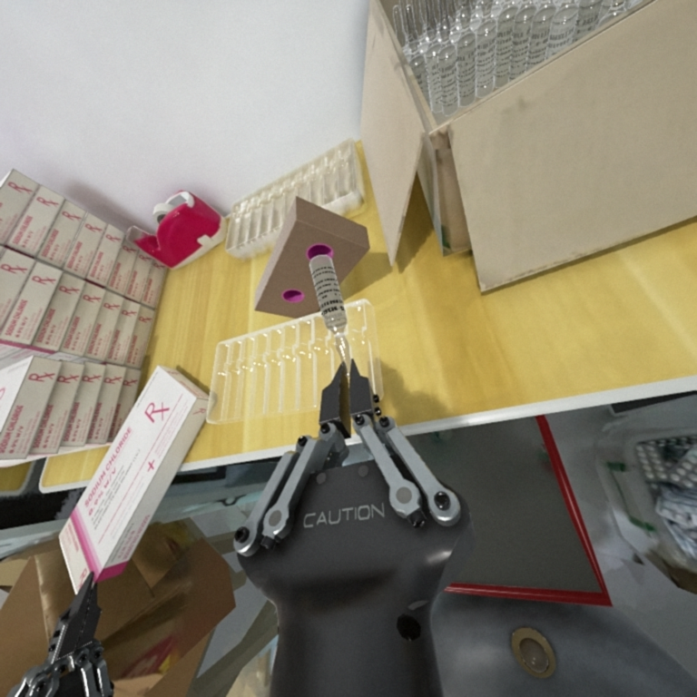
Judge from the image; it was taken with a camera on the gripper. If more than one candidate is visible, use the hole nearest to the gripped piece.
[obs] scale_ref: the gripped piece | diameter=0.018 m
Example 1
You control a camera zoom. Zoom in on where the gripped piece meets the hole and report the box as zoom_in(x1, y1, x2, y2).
zoom_in(240, 230, 370, 360)
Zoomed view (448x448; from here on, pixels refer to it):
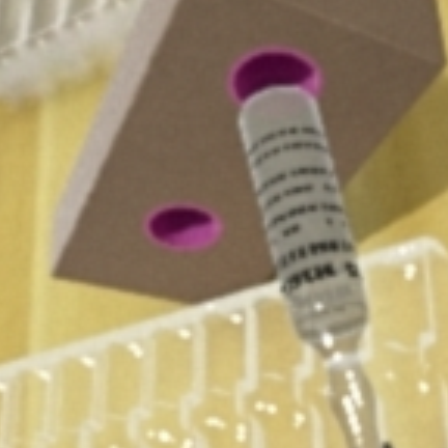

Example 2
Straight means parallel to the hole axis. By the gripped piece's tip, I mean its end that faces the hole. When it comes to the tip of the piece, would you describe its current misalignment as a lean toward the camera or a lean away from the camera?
Toward

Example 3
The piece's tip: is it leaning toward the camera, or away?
toward

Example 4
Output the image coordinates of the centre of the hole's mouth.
[275, 84]

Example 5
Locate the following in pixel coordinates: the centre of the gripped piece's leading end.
[276, 107]

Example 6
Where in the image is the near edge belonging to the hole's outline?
[273, 51]

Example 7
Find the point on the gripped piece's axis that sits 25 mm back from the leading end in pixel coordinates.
[302, 207]

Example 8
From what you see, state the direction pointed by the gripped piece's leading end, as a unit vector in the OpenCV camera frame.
[-0.25, -0.95, 0.17]

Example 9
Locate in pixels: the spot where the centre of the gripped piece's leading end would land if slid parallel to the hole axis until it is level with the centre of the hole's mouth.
[275, 93]

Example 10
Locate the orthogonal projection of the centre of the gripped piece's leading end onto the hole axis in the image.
[276, 98]
